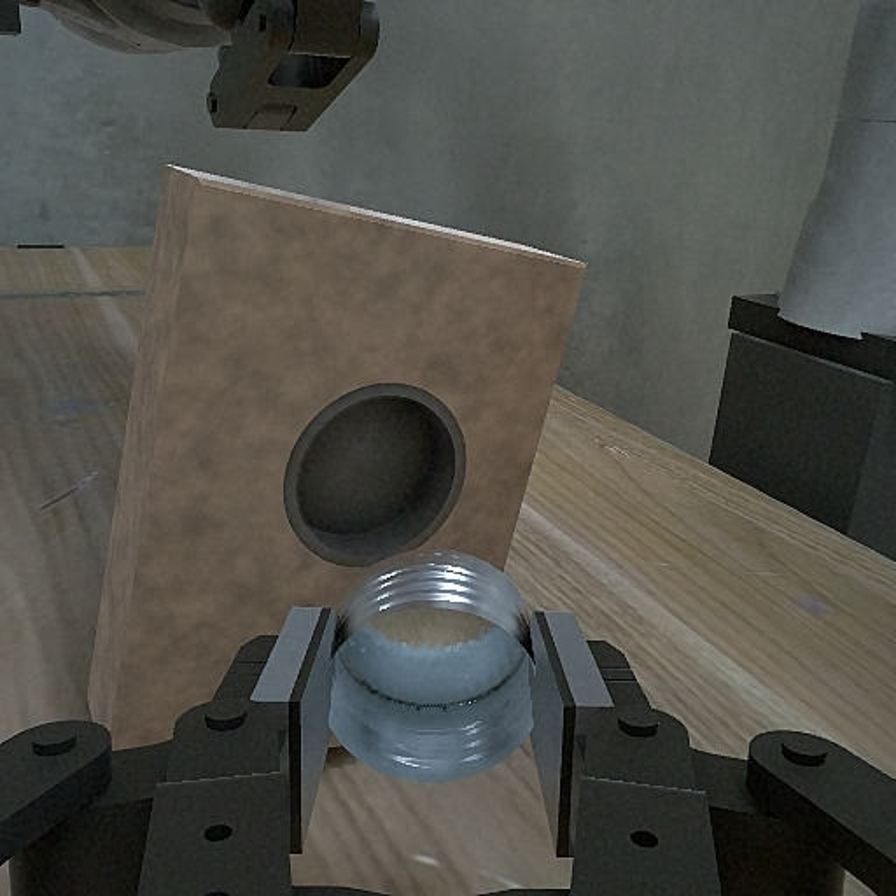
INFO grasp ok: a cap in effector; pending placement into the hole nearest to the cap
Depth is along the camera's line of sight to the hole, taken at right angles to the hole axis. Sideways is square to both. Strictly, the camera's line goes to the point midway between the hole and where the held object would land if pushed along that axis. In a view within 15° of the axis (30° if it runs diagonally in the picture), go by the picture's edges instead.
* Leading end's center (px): (432, 630)
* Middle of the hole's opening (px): (379, 478)
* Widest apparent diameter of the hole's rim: 173 px
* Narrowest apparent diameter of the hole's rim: 145 px
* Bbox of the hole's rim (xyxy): [296, 395, 455, 556]
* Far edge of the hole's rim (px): (426, 528)
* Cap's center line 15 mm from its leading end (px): (432, 685)
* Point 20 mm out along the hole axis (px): (420, 516)
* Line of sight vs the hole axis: 33 degrees
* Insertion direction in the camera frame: [-0.46, -0.34, 0.82]
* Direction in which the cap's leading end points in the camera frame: [-0.01, -0.41, 0.91]

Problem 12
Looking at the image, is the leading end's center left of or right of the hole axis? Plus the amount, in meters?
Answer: Left, 0.0131 m

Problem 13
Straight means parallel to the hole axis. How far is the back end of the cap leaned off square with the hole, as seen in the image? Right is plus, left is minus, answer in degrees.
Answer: -22°

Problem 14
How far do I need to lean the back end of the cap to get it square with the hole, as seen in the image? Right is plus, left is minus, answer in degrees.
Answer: 22°

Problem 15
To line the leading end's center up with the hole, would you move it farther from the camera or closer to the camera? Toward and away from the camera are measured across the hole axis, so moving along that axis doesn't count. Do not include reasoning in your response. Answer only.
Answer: Closer

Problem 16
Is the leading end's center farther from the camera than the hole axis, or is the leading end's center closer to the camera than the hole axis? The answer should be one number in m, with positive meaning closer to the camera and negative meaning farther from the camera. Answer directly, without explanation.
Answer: -0.0071
